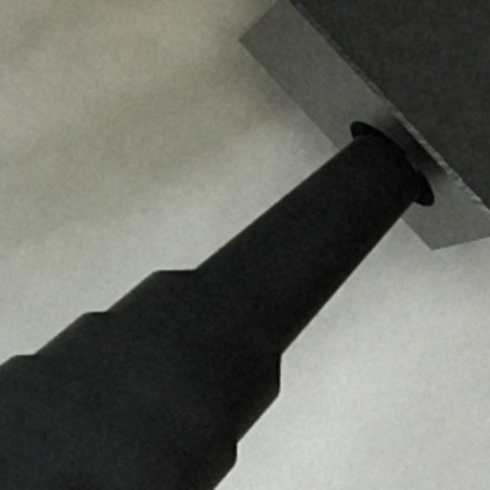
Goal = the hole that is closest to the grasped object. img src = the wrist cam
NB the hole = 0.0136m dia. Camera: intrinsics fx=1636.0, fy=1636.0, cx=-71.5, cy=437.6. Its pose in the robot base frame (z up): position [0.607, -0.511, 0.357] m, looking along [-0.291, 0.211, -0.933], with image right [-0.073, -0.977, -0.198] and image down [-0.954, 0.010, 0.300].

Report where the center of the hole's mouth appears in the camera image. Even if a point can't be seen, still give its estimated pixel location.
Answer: (391, 164)
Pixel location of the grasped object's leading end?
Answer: (386, 168)
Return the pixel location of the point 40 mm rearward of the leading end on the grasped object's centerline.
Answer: (149, 396)
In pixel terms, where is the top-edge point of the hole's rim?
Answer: (351, 122)
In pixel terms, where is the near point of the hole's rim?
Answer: (404, 151)
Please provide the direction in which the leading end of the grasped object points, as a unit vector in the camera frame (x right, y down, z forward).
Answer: [0.72, -0.67, 0.19]
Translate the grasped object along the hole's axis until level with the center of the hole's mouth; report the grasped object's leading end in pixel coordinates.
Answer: (394, 160)
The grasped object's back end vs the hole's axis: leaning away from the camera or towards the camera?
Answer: Towards
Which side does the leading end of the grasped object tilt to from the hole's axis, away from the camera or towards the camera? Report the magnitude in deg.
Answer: Away, 12.2°
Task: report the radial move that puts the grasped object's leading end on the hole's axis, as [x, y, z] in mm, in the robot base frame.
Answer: [-0.7, 0.2, -1.7]
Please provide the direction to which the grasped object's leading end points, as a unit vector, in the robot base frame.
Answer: [0.53, -0.67, -0.52]
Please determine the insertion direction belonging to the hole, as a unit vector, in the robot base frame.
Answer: [0.61, -0.72, -0.33]
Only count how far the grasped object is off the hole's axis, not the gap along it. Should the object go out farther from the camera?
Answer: Yes
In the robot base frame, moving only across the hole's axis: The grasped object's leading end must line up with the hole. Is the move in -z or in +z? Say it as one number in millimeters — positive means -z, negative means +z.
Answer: 1.7
